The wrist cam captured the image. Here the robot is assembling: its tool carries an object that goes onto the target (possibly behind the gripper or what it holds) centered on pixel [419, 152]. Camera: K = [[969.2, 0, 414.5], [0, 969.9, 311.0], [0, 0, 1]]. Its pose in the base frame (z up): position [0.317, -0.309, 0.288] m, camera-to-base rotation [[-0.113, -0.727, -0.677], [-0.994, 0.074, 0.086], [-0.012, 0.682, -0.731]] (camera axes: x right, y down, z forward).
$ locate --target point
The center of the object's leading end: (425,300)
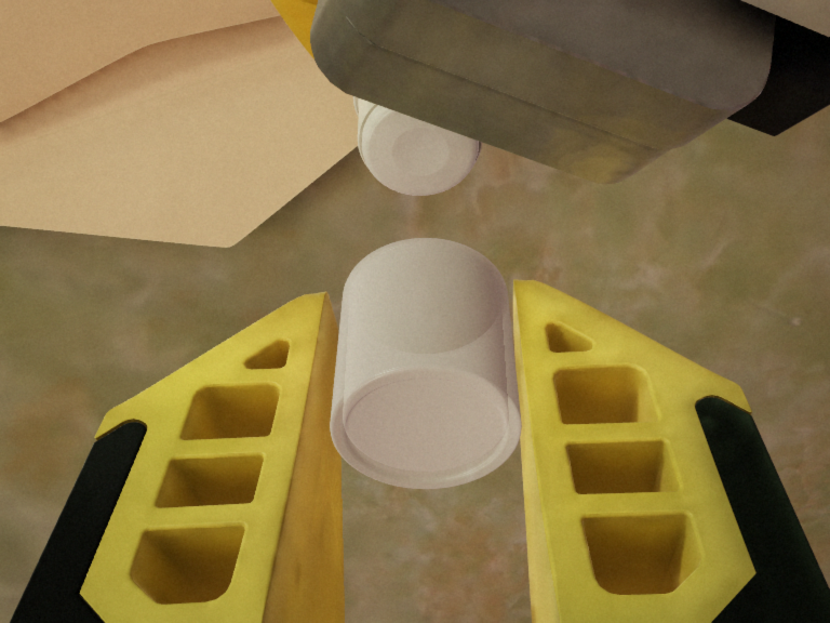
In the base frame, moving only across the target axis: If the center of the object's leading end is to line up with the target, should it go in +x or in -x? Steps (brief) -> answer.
Move right ≈ -1.2 mm, along [-0.12, -0.99, 0.00]
Move away from the camera ≈ -4.7 mm, along [-0.99, 0.12, 0.00]
x: -1.2 × -0.12 + -4.7 × -0.99 = 4.8 mm
=> +x

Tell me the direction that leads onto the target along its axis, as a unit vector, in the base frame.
[0.00, 0.00, -1.00]

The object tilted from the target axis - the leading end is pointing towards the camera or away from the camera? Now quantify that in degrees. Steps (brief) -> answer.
Leading end at (425,300)
20 mm back along its center line: (425,398)
If it were straight, that would be at (424,397)
The difference has a component of 1.3 px away from the camera
At about 4.83 px/mm, that's 1.3 / 4.83 = 0.3 mm
Its tail end leans asin(0.3 / 20) = 1° that way, so its leading end points towards the camera
=> 1° towards

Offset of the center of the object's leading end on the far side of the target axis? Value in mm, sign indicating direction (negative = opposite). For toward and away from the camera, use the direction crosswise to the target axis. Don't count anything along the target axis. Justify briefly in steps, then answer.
Leading end at (425,300), target at (419,152)
Gap along the axis ≈ 33.1 mm
Pushed straight on, it lands at (426,175)
Its miss has a component of 22.3 px away from the camera
Scale that way ≈ 4.71 px/mm
Offset = 22.3 / 4.71 = 4.7 mm
=> +4.7

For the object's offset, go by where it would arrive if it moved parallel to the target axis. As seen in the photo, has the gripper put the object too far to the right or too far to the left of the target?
It has put it too far to the right.

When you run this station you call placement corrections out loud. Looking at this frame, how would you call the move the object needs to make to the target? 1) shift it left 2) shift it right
1

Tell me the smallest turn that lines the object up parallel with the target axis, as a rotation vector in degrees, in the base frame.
[0, 1, 0]
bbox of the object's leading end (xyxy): [342, 236, 507, 357]
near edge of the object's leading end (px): (426,236)
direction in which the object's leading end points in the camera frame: [0.01, -0.69, 0.72]
